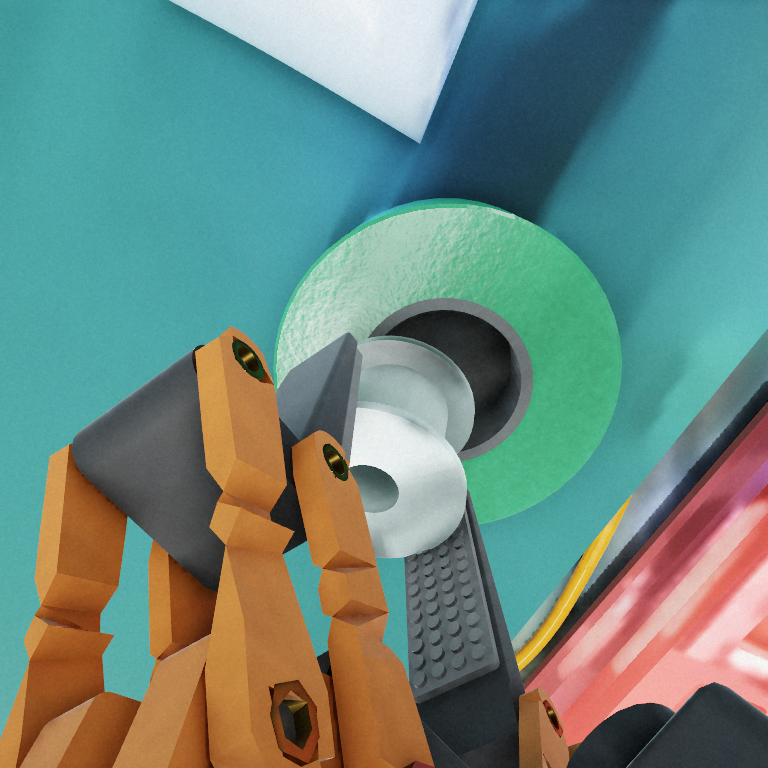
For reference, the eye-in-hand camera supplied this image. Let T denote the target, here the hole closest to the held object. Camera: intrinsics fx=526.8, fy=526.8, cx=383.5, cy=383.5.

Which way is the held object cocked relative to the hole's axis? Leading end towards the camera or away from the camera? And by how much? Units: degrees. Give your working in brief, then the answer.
If it were straight, the held object would be seen about 24° from end-on
It's seen about 34° from end-on
Its rear end leans 34 - 24 = 10° away from the camera, so its leading end points towards the camera
So: towards, 10 degrees

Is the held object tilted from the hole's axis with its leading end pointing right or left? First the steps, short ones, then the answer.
Leading end at (395,406)
30 mm back along its center line: (376,465)
If it were straight, that would be at (389,452)
The difference has a component of 13.0 px left
At about 3.71 px/mm, that's 13.0 / 3.71 = 3.5 mm
Its rear end leans asin(3.5 / 30) = 7° that way, so its leading end points right
So: right

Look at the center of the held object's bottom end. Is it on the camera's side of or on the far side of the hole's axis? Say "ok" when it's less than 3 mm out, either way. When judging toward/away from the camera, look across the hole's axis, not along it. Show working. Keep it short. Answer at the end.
Leading end at (395,406), hole at (442,385)
Gap along the axis ≈ 9.8 mm
Pushed straight in, it lands at (397,394)
Its miss has a component of 11.0 px away from the camera
Scale that way ≈ 2.77 px/mm
Offset = 11.0 / 2.77 = 4.0 mm
So: far side

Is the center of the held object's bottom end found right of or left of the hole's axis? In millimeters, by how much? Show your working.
Leading end at (395,406), hole at (442,385)
Gap along the axis ≈ 9.8 mm
Pushed straight in, it lands at (397,394)
Its miss has a component of 44.5 px left
Scale that way ≈ 3.0 px/mm
Offset = 44.5 / 3.0 = 14.8 mm
So: left, 14.8 mm
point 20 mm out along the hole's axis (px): (444,410)
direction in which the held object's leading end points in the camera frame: [0.20, -0.50, 0.84]
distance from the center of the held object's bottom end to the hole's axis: 15.4 mm
